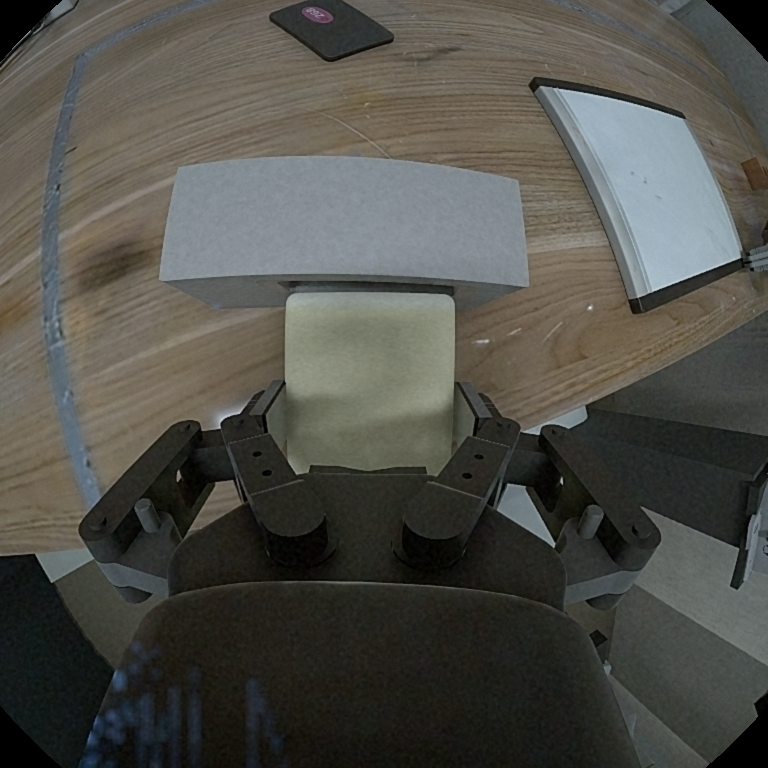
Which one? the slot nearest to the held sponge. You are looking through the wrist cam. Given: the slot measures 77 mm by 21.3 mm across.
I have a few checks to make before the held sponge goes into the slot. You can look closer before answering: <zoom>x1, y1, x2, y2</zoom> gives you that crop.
<zoom>160, 230, 490, 560</zoom>
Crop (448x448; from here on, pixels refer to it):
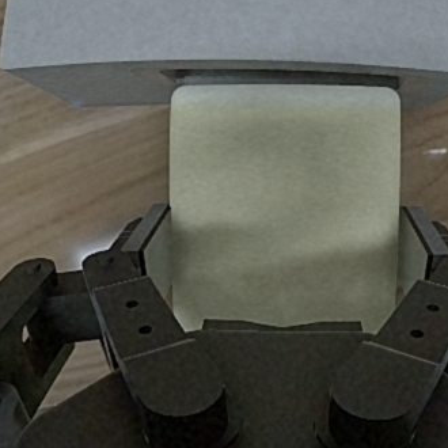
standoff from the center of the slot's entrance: 1.0 mm
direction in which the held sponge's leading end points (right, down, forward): [0.01, -1.00, -0.06]
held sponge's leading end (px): (290, 87)
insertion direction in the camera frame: [0.00, -1.00, -0.04]
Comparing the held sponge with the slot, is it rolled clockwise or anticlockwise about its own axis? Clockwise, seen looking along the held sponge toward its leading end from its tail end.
anticlockwise
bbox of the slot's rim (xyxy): [158, 68, 406, 90]
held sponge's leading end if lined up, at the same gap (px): (287, 81)
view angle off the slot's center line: 76°
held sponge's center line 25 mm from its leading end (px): (289, 163)
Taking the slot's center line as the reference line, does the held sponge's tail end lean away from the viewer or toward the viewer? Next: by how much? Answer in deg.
1° away
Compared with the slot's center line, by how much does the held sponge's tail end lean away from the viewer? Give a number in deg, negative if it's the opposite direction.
1
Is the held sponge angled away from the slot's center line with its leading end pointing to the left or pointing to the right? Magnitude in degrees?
1° right
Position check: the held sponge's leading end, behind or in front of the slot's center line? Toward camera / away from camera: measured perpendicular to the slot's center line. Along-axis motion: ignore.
behind
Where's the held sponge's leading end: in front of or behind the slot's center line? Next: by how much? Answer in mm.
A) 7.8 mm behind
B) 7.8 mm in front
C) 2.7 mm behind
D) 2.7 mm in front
A
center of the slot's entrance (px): (287, 78)
